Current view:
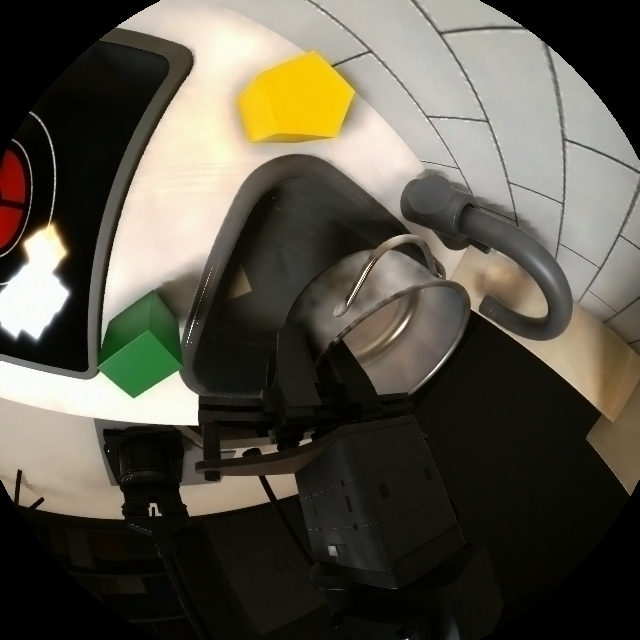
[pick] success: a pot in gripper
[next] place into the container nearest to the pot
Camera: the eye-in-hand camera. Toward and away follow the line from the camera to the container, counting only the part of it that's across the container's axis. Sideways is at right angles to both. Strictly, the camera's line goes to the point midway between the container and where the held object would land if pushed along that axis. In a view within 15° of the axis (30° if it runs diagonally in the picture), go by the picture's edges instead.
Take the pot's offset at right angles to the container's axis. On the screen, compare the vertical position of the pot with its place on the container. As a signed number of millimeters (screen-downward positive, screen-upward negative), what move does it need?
+7.8 mm

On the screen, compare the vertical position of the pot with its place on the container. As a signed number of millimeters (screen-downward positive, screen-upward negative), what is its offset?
-7.8 mm

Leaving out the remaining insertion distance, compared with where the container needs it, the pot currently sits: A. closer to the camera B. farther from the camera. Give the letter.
A

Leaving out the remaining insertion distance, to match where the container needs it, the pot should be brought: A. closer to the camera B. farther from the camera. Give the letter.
B

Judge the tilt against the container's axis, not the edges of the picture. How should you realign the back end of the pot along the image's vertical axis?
Tilt it up

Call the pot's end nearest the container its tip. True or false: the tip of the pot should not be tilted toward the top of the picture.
True
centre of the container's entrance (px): (349, 324)
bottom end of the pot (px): (354, 314)
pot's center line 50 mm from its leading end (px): (393, 366)
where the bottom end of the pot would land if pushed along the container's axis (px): (344, 306)
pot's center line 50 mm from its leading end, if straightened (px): (403, 358)
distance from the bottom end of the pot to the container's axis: 20.8 mm
